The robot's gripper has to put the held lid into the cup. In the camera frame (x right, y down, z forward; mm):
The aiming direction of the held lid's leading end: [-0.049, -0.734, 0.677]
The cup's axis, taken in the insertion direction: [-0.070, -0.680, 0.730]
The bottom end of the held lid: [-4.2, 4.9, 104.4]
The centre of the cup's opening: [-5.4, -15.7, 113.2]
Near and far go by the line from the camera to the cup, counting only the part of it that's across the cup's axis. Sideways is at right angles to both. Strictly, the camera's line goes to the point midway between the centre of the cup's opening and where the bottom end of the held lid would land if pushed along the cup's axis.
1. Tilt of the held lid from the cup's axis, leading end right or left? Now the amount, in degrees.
right, 1°
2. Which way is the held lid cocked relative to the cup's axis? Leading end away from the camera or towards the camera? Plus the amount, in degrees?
towards, 4°
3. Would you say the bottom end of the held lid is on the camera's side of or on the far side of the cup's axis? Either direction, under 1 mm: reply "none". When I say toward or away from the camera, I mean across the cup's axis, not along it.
far side
